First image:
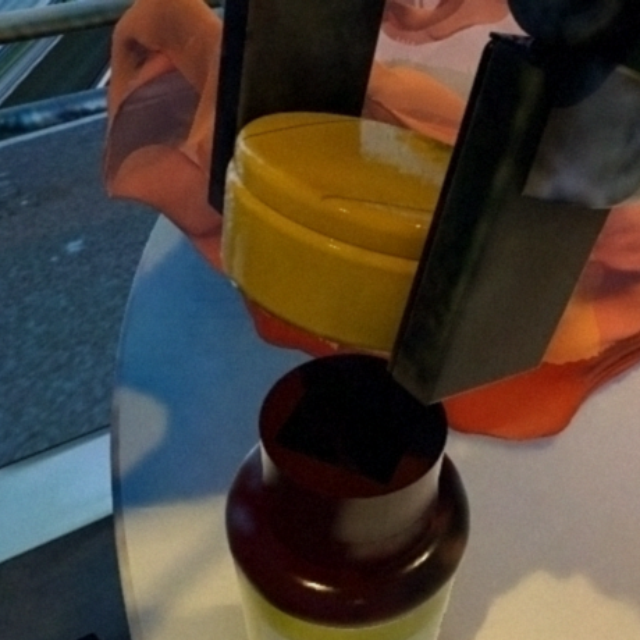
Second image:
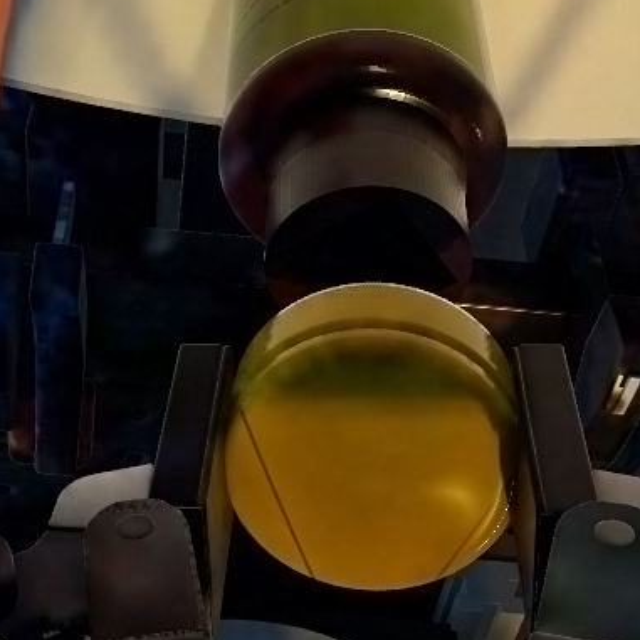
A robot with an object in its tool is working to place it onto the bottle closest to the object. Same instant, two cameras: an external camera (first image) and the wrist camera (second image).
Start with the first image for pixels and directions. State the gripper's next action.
Tilt the object's rear end 10° left and 12° closer to the camera, pivoting on its leading end. Then guide it straight on.
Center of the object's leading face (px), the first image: (364, 275)
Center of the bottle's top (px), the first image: (354, 419)
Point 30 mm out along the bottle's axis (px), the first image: (362, 281)
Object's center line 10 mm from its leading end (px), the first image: (381, 208)
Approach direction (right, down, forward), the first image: [-0.05, 0.67, 0.74]
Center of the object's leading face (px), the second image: (373, 409)
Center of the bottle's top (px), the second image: (367, 267)
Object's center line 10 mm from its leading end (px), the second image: (372, 449)
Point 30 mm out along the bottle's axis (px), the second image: (375, 408)
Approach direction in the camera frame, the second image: [0.03, -0.68, 0.73]
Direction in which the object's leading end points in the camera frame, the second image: [0.10, -0.46, 0.88]
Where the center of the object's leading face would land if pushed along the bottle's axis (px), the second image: (365, 264)
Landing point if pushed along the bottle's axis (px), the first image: (356, 416)
